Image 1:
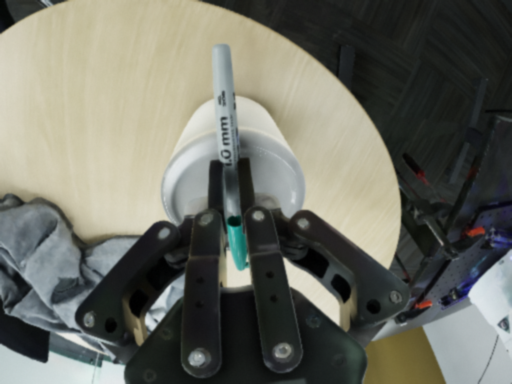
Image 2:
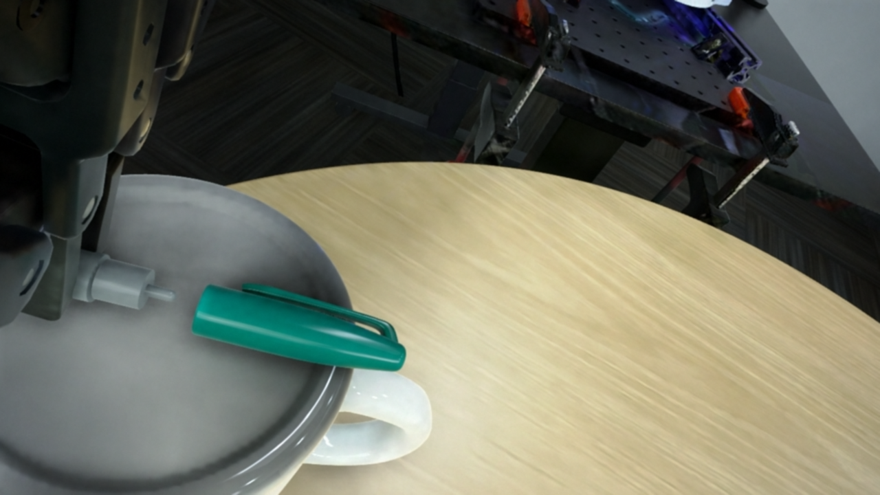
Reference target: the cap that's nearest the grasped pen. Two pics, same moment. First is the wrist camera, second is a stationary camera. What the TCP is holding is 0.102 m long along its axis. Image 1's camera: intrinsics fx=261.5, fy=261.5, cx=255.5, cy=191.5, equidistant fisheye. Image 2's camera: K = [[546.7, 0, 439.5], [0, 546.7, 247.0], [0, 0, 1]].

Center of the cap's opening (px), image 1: (235, 220)
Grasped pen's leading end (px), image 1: (235, 215)
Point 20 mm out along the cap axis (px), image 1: (232, 196)
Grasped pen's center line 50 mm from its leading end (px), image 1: (228, 144)
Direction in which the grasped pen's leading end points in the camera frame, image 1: [0.03, 0.81, 0.58]
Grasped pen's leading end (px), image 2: (176, 296)
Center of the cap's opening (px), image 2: (200, 308)
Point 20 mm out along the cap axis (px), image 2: (111, 286)
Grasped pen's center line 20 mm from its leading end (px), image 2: (84, 274)
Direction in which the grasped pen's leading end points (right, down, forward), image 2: [0.93, 0.28, 0.23]
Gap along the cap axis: 6 mm
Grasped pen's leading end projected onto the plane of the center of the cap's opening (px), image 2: (201, 303)
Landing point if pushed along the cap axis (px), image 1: (236, 222)
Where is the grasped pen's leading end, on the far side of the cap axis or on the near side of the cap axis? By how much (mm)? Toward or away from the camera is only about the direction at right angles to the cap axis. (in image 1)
Near side, 2 mm
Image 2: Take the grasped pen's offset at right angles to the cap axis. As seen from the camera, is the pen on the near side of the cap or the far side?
near
